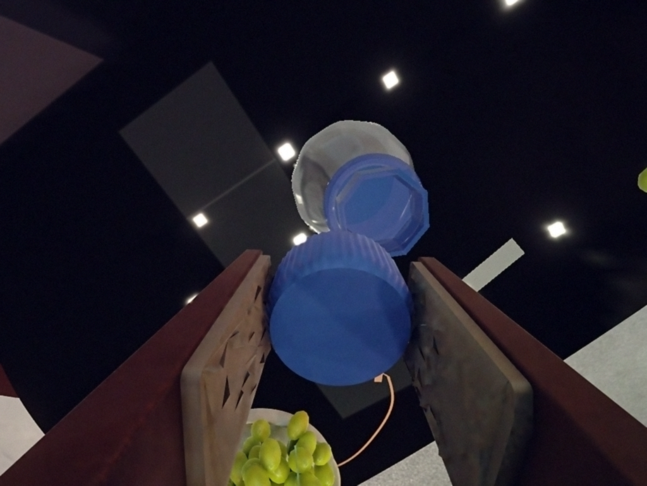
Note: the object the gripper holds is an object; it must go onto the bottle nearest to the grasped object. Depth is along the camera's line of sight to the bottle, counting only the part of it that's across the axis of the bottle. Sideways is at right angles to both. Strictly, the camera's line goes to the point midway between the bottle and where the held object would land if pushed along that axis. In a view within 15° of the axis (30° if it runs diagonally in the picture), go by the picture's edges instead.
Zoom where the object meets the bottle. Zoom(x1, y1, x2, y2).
zoom(160, 50, 490, 380)
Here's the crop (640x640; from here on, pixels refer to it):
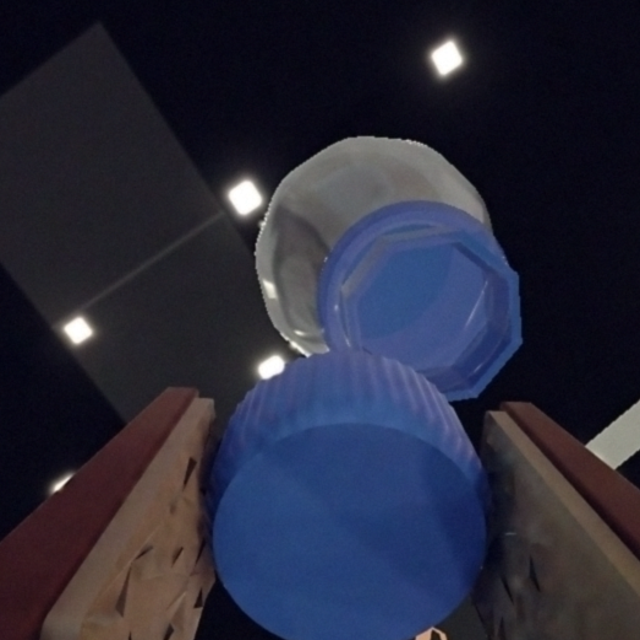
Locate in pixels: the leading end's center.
[343, 465]
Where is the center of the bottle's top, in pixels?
[435, 322]
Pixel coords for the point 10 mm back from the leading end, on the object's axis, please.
[346, 512]
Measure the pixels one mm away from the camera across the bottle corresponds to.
7.1
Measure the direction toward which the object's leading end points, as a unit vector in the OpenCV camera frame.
[0.01, -0.35, 0.94]
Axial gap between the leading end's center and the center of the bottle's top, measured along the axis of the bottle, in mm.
11.9 mm
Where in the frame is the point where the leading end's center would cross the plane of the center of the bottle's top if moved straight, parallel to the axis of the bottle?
[338, 429]
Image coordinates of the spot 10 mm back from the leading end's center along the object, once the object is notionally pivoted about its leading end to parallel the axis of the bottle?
[348, 506]
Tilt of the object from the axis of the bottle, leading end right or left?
Right
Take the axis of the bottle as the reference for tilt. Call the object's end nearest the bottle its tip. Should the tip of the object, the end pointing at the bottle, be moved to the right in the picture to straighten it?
No
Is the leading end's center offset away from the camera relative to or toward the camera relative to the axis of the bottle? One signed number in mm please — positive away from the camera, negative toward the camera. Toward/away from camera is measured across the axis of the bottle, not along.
9.0
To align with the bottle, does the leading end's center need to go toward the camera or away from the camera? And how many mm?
9.0 mm toward
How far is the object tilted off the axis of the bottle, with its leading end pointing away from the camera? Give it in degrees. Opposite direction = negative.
-3
